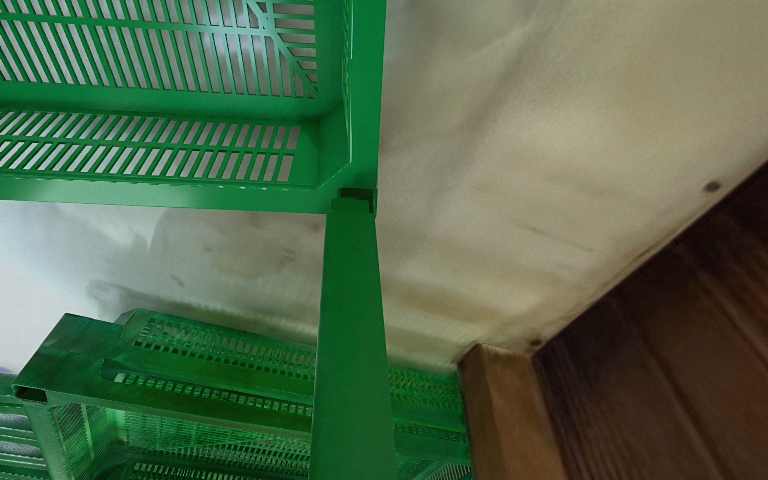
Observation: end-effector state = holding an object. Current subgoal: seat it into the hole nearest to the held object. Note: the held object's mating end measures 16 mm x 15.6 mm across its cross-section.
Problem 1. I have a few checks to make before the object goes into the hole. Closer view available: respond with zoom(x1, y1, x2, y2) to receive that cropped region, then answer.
zoom(240, 150, 430, 340)
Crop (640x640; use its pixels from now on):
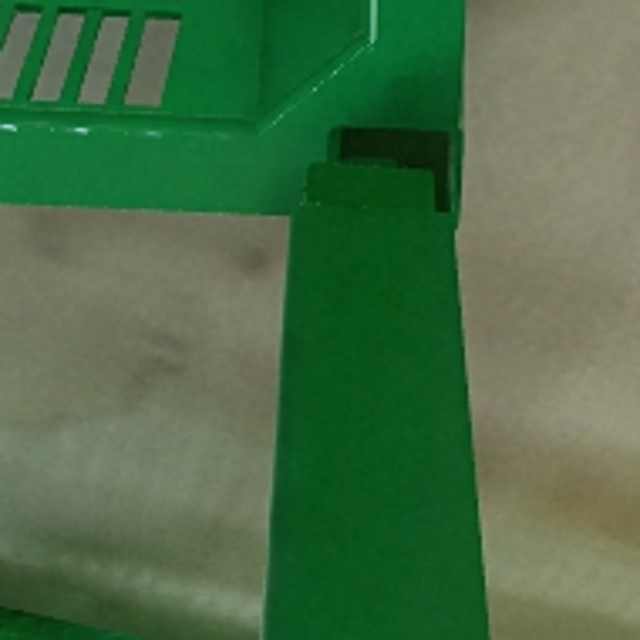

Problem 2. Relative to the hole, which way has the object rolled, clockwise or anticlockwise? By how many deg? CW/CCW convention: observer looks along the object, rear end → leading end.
5 deg clockwise

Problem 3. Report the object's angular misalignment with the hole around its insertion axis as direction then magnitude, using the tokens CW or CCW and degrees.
CW 5

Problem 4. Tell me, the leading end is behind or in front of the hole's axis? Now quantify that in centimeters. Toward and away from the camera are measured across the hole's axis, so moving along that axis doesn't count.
0.05 cm in front

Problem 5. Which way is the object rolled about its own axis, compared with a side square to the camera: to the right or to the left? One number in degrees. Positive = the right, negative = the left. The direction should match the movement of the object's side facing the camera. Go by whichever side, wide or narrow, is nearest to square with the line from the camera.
5

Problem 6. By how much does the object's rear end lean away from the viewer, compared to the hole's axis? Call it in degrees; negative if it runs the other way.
-1

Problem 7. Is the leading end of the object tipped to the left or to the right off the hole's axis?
Left

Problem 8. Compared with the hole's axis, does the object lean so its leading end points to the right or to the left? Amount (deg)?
4 deg left

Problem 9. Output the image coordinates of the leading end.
[365, 215]

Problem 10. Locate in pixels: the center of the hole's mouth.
[390, 180]

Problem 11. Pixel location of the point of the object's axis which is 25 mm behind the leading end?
[365, 347]

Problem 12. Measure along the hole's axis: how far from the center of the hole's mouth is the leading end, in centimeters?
0.88 cm

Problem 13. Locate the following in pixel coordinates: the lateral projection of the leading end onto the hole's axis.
[386, 220]

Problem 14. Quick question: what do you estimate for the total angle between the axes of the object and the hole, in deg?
4
